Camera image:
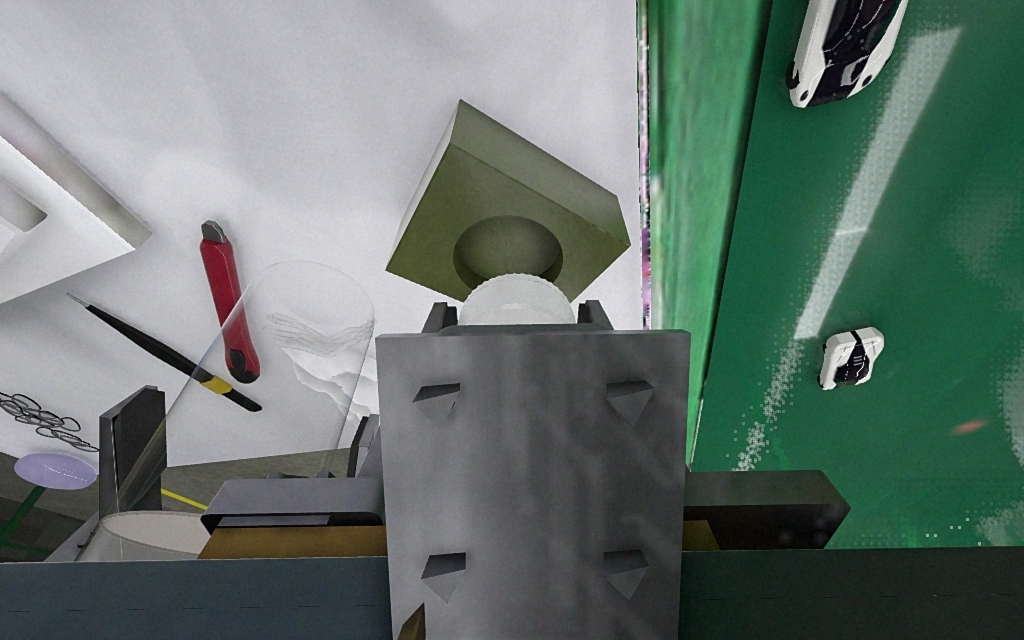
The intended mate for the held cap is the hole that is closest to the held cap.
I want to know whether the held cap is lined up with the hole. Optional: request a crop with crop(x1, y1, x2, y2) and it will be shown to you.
crop(420, 150, 660, 390)
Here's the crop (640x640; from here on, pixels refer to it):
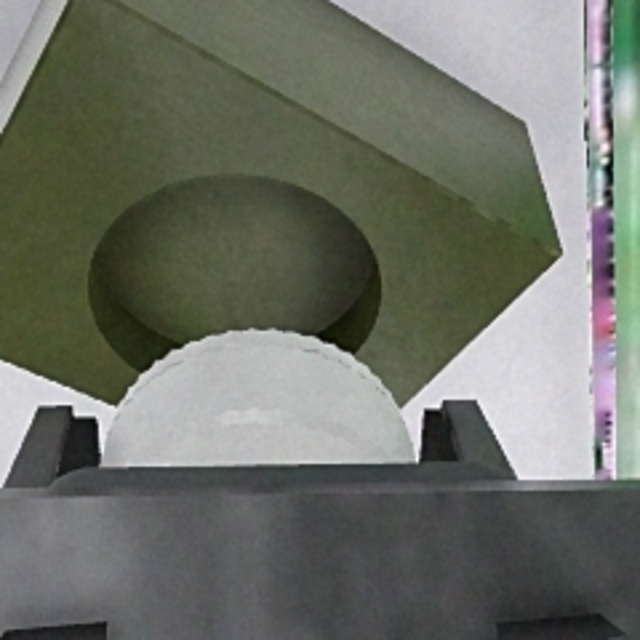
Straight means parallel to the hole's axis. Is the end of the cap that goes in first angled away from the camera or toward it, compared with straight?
away
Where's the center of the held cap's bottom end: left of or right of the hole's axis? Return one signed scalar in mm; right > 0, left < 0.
3.4
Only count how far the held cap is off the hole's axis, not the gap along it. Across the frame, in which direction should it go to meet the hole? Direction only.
left
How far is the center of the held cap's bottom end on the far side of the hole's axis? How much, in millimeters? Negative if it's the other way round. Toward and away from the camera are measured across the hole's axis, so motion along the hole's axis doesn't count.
0.7
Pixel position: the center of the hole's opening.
(234, 298)
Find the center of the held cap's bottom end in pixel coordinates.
(257, 462)
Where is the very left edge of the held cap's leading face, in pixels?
(105, 461)
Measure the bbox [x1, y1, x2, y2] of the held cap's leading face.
[106, 327, 409, 577]
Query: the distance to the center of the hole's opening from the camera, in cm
15.9 cm
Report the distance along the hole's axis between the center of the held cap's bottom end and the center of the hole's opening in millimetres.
30.6 mm
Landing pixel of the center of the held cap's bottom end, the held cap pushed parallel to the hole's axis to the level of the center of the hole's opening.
(258, 302)
